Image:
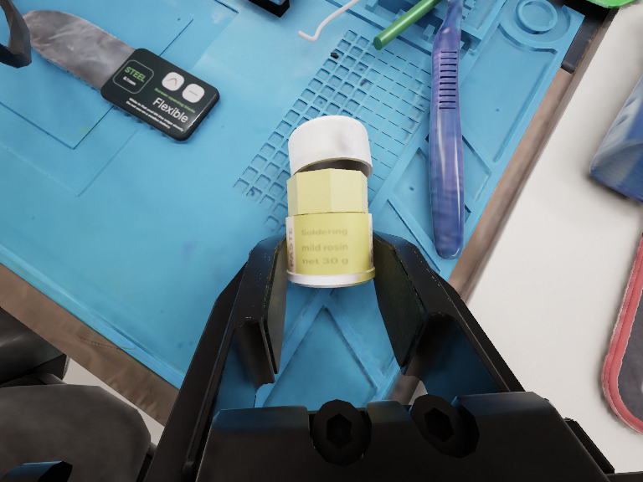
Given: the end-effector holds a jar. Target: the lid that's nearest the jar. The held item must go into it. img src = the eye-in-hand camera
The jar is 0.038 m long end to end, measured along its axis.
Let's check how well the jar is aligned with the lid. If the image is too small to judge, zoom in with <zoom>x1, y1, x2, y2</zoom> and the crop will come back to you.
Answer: <zoom>180, 70, 410, 300</zoom>
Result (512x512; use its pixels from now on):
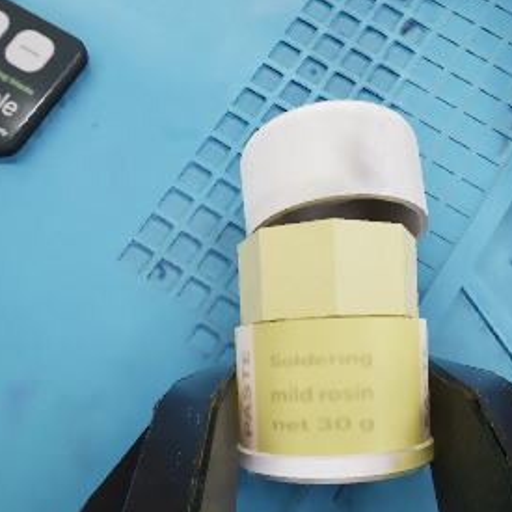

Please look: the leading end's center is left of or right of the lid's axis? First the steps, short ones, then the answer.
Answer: Leading end at (327, 242), lid at (337, 239)
Gap along the axis ≈ 4.4 mm
Pushed straight in, it lands at (324, 218)
Its miss has a component of 10.9 px left
Scale that way ≈ 5.48 px/mm
Offset = 10.9 / 5.48 = 2.0 mm
=> left

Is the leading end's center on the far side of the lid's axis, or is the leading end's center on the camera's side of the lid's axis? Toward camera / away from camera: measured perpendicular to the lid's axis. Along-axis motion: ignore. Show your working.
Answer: Leading end at (327, 242), lid at (337, 239)
Gap along the axis ≈ 4.4 mm
Pushed straight in, it lands at (324, 218)
Its miss has a component of 23.4 px towards the camera
Scale that way ≈ 2.36 px/mm
Offset = 23.4 / 2.36 = 9.9 mm
=> camera's side

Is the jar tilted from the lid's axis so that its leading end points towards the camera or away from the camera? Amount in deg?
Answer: towards, 11 degrees
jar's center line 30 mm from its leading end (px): (333, 415)
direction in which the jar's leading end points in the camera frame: [-0.04, -1.00, -0.04]
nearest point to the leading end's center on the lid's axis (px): (340, 261)
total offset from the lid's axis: 10.1 mm
